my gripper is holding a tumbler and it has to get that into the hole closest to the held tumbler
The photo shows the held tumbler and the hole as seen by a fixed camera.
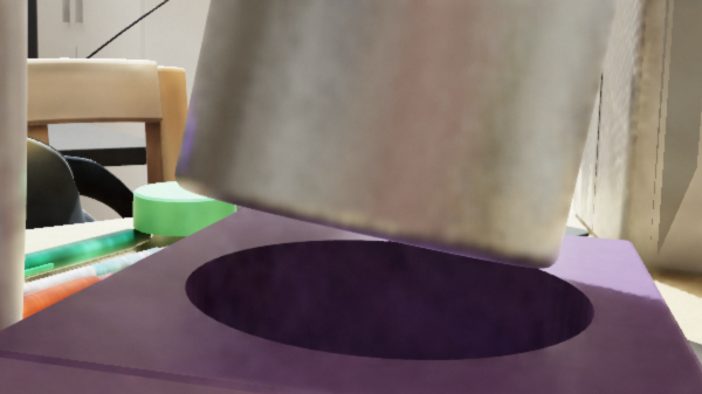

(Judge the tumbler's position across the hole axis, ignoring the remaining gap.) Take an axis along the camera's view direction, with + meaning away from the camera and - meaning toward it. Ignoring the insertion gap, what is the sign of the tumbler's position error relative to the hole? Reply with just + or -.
+
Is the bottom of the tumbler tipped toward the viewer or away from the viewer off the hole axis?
Toward
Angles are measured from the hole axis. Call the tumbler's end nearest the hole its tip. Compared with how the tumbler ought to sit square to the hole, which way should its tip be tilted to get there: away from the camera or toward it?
Away from the camera
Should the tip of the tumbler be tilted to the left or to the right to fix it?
The tip should be tilted to the right.
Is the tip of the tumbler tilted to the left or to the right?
The tip is tilted to the left.
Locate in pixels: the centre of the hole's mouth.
(388, 285)
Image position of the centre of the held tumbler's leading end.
(363, 228)
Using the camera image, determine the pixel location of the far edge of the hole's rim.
(388, 241)
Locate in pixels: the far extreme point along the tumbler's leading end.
(362, 223)
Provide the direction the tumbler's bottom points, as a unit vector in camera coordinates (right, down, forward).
[-0.21, 0.98, 0.01]
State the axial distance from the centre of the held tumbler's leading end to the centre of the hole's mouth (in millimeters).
10.5
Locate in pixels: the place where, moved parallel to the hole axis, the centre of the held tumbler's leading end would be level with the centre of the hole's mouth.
(360, 281)
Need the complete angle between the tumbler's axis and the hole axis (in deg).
13.9
